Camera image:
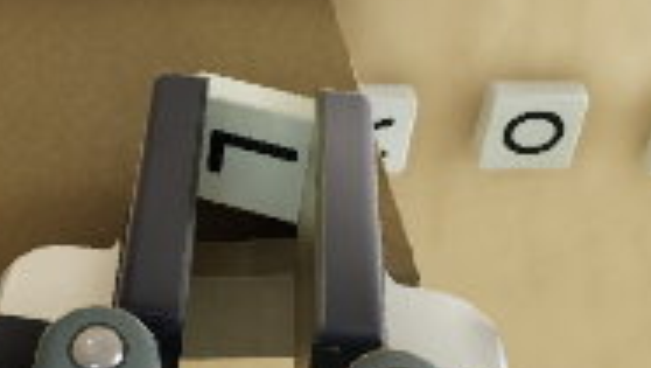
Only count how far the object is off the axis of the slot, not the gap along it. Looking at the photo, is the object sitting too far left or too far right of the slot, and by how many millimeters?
Too far right, 1.8 mm

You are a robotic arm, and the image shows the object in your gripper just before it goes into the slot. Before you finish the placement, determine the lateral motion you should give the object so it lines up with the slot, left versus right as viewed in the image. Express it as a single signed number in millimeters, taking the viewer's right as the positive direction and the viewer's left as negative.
-1.8 mm

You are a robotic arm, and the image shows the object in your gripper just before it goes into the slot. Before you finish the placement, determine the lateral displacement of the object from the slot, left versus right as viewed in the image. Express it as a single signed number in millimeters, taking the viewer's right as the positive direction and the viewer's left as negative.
+1.8 mm

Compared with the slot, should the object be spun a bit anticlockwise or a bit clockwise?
anticlockwise

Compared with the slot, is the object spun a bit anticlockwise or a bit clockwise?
clockwise

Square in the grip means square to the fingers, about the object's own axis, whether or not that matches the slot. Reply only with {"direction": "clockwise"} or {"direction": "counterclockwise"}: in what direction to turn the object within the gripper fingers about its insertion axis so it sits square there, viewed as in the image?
{"direction": "counterclockwise"}

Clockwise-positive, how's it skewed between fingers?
+9°

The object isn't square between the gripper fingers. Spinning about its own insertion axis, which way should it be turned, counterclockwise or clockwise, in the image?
counterclockwise
